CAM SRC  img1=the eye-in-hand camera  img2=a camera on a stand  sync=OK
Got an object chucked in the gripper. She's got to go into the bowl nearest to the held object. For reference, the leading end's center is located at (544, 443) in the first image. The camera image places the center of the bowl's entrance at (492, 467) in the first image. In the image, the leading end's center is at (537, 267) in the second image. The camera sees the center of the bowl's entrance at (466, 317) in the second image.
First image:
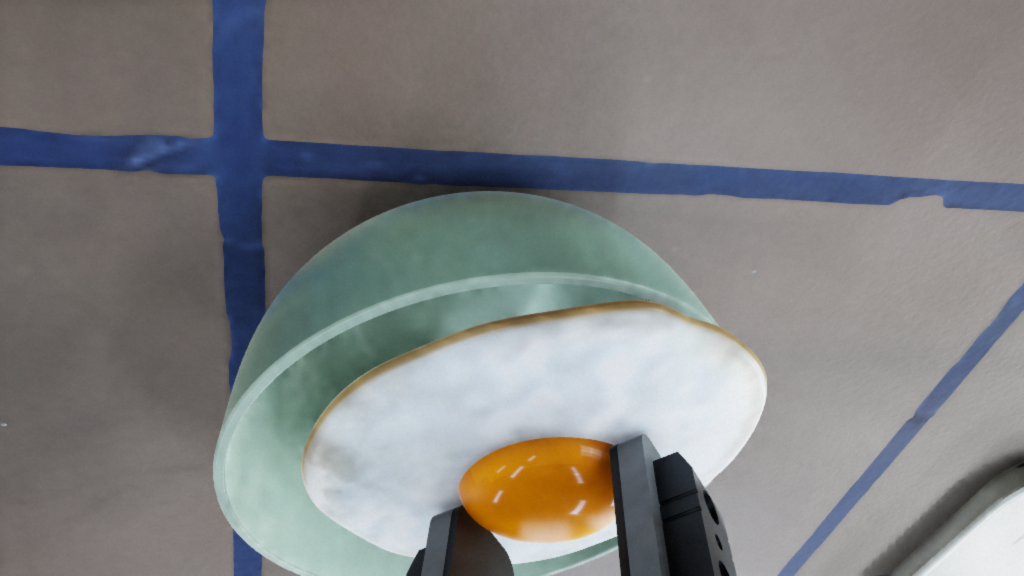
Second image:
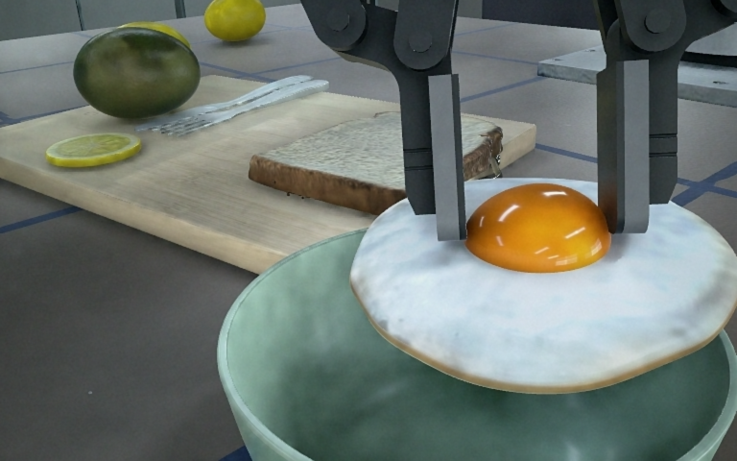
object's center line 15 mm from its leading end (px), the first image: (558, 511)
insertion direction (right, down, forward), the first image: [-0.18, -0.70, 0.69]
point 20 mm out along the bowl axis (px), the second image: (468, 244)
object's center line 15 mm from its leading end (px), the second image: (538, 214)
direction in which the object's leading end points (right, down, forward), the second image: [0.09, 0.88, 0.47]
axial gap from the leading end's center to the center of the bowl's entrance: 8.3 mm
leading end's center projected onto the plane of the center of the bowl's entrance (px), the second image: (534, 296)
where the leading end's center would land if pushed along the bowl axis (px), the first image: (536, 410)

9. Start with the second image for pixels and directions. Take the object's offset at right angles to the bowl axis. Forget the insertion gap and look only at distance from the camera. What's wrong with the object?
Too far from the camera.

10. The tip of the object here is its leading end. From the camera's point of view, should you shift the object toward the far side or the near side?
The near side

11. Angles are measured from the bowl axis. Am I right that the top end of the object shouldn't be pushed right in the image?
No

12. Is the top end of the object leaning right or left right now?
Left

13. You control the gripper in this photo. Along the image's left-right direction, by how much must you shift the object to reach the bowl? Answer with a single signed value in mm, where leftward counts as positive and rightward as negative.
+16.4 mm

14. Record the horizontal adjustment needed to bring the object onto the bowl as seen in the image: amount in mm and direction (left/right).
16.4 mm left

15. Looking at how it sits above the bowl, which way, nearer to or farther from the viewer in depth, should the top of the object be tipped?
Away from the viewer

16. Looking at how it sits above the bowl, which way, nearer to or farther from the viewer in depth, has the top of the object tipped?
Toward the viewer
